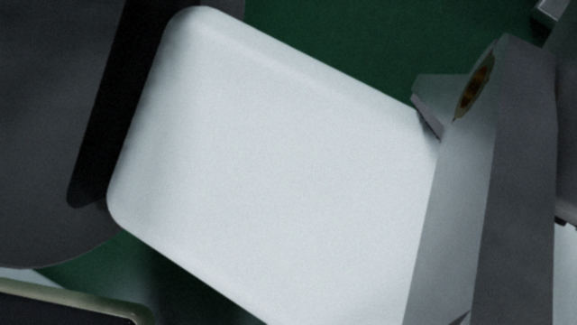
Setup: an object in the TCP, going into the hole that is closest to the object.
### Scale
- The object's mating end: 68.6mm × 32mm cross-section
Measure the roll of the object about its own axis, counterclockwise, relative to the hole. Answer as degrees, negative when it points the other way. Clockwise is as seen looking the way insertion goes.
0
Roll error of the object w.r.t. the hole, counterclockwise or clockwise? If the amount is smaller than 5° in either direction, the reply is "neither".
neither
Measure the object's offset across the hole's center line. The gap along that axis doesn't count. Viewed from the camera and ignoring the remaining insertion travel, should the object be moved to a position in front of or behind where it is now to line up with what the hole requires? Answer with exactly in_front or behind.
in_front
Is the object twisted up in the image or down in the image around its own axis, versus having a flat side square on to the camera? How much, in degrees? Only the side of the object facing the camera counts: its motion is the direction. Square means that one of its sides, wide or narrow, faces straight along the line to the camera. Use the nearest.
Down, 20°
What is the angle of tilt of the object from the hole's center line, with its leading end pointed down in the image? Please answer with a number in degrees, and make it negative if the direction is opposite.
-1
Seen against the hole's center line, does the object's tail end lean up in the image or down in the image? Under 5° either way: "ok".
ok
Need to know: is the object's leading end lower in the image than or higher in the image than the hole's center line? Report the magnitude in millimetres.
Lower, 1 mm
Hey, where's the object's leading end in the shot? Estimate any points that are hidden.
(157, 107)
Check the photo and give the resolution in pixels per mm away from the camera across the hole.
1.9
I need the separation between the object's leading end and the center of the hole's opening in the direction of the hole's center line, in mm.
3 mm
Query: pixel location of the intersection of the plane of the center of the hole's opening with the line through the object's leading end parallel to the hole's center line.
(150, 103)
